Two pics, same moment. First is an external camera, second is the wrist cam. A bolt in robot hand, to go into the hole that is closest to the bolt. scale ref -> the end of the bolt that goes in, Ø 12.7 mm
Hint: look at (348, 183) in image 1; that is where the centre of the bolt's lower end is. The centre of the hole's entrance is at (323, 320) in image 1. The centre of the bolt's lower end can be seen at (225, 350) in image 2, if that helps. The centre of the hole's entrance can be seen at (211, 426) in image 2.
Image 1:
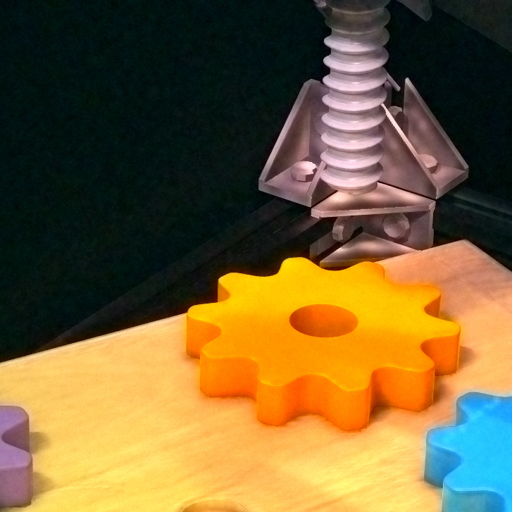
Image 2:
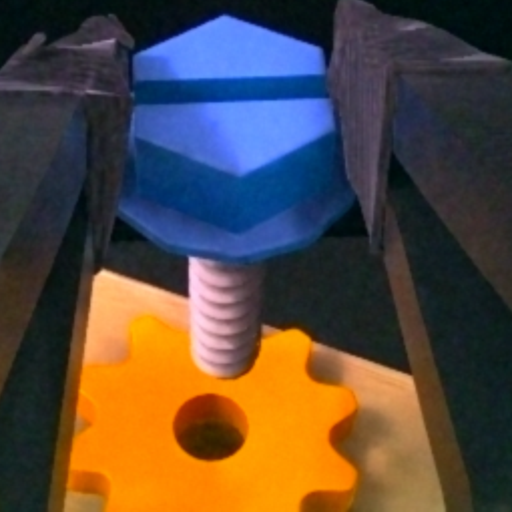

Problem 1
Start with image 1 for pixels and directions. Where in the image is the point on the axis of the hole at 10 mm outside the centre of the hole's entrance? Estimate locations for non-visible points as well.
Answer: (325, 275)
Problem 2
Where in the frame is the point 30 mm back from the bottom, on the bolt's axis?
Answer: (354, 40)
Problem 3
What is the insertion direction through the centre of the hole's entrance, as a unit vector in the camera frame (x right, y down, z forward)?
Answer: [-0.04, 0.87, 0.50]
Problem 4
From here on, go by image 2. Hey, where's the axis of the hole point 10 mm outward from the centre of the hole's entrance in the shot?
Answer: (212, 397)
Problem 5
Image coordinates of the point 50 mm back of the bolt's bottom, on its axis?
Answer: (230, 138)
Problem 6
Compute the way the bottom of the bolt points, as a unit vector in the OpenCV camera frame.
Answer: [0.01, 0.64, 0.77]
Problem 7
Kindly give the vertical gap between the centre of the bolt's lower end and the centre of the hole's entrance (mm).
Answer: 30.5 mm
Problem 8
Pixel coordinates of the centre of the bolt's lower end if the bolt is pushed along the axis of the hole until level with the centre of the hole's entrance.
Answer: (220, 443)
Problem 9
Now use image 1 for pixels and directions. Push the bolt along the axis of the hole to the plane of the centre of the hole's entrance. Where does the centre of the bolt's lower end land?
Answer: (342, 322)
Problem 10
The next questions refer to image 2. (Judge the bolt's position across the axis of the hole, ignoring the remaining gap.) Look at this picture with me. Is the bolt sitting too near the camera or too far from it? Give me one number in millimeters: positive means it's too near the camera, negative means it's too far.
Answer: +3.3 mm
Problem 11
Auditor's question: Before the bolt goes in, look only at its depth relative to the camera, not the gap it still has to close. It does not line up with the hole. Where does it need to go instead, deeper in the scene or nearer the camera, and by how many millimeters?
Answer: Deeper in the scene, 3.3 mm
